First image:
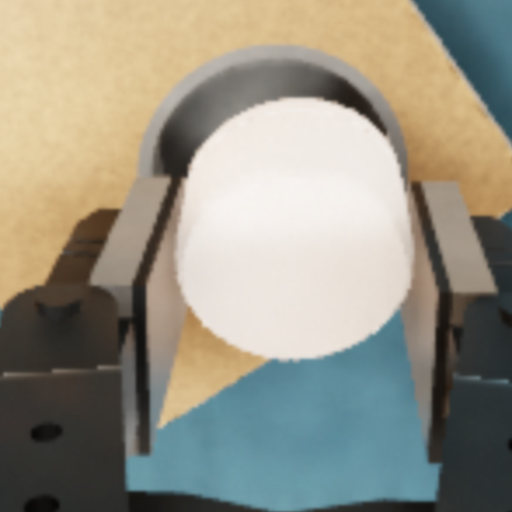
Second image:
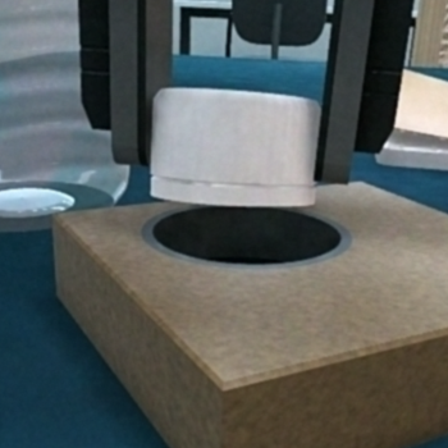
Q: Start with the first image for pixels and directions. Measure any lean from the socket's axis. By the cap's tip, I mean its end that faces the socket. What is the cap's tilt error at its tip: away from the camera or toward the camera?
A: The tip is off by 10° toward the camera.
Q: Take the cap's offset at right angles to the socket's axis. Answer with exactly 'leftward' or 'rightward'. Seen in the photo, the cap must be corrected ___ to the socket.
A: leftward
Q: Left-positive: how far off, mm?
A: -3.3 mm
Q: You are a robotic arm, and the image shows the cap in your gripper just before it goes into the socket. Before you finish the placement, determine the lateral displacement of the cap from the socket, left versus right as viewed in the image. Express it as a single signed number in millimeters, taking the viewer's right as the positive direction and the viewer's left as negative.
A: +3.3 mm
